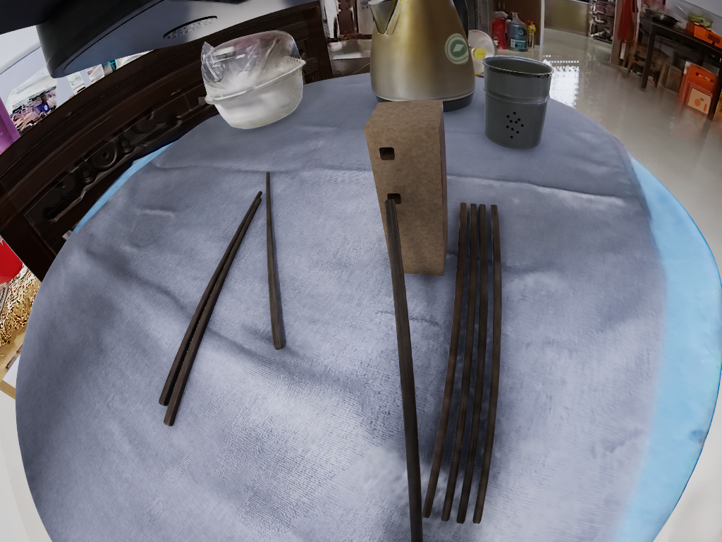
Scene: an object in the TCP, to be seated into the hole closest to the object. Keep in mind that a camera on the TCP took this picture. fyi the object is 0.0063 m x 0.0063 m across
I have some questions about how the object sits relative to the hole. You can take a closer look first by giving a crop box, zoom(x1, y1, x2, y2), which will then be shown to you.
zoom(340, 150, 440, 250)
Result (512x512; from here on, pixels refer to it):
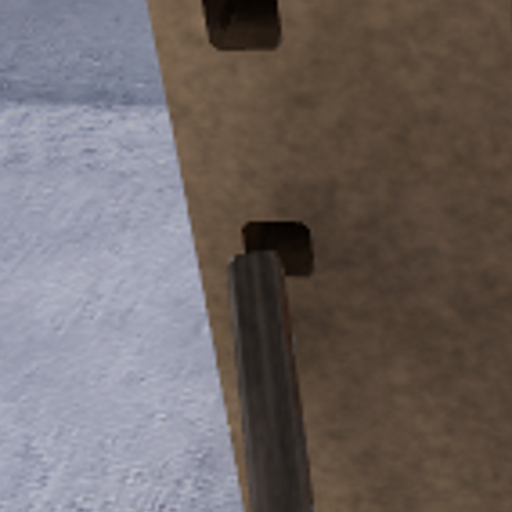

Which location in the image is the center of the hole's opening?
[278, 249]

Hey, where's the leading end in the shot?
[254, 261]

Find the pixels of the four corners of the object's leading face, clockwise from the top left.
[225, 249], [277, 241], [283, 273], [232, 281]

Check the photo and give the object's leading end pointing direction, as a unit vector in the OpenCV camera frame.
[-0.04, -0.89, 0.45]

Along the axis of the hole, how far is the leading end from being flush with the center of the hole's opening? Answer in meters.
0.013 m

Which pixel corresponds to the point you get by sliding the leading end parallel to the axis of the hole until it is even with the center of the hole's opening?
[274, 193]

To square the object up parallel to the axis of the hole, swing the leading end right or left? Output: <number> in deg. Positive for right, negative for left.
18

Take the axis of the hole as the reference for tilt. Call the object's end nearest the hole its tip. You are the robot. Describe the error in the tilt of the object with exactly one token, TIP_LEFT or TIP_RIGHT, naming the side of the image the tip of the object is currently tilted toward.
TIP_LEFT

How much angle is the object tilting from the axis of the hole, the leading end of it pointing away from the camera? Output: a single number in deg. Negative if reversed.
-10

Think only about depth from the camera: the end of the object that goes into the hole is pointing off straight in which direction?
Toward the camera

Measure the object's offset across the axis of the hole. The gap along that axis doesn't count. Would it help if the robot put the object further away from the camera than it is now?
Yes

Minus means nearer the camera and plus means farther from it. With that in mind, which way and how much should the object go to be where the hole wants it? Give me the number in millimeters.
+8 mm

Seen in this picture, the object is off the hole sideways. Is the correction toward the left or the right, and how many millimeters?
Toward the right, 2 mm

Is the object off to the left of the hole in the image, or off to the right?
It's off to the left.
